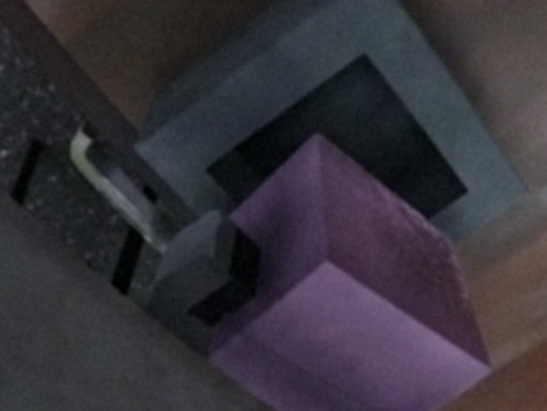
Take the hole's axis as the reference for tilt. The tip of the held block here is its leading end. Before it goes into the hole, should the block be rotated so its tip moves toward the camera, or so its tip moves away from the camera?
It should be rotated so its tip moves away from the camera.
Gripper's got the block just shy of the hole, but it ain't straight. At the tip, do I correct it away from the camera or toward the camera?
Away
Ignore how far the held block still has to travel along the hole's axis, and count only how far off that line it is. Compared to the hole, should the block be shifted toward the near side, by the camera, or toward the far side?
Toward the near side, 15.4 mm.
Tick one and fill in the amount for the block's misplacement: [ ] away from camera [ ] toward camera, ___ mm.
Away from camera, 15.4 mm
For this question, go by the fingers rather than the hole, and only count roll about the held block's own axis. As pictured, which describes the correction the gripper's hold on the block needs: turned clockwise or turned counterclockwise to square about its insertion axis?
It needs to be turned clockwise.
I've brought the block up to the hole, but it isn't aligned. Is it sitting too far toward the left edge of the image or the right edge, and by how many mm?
The left edge, 8.3 mm
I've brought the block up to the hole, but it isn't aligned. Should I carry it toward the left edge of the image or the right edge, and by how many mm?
The right edge, 8.3 mm
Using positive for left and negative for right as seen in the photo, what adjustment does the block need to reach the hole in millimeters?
-8.3 mm
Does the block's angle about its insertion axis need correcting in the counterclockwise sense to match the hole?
No.
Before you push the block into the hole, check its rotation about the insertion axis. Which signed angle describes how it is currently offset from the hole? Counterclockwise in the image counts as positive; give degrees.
+10.7°
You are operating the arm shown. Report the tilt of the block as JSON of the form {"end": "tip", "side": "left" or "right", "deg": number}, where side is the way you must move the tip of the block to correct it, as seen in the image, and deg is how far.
{"end": "tip", "side": "left", "deg": 3.3}
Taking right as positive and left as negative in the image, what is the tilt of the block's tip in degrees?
3.3°
